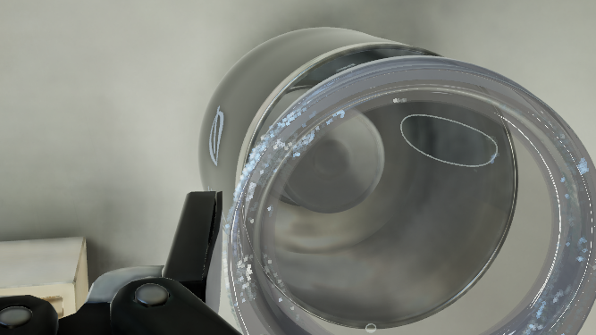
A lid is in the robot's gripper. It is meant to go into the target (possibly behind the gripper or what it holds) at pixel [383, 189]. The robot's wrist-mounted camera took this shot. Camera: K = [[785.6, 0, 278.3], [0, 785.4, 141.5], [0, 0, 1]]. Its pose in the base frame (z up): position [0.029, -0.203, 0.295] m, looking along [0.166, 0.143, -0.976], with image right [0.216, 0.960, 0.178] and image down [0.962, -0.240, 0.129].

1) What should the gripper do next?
Tilt the lid's tail end 10 degrees right and 11 degrees up in the image, pivoting on its leading end. Move the lid 0.0084 m right and 0.0014 m down in the image. Then slide it straight in.
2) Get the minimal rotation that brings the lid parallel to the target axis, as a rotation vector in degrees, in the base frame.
[-12, -9, 0]
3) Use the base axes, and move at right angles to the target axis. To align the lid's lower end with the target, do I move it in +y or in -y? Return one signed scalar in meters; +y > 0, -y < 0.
0.0079
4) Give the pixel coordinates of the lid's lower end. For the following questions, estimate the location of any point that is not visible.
(405, 220)
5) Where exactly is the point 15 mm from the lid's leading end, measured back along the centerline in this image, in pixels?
(416, 251)
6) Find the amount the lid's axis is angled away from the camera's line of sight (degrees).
26 degrees
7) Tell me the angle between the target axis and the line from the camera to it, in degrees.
21 degrees
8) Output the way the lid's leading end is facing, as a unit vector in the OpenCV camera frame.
[0.00, -0.32, 0.95]
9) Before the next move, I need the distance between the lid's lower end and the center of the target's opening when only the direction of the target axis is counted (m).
0.0415 m
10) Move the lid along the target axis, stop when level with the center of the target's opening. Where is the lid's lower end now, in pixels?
(353, 185)
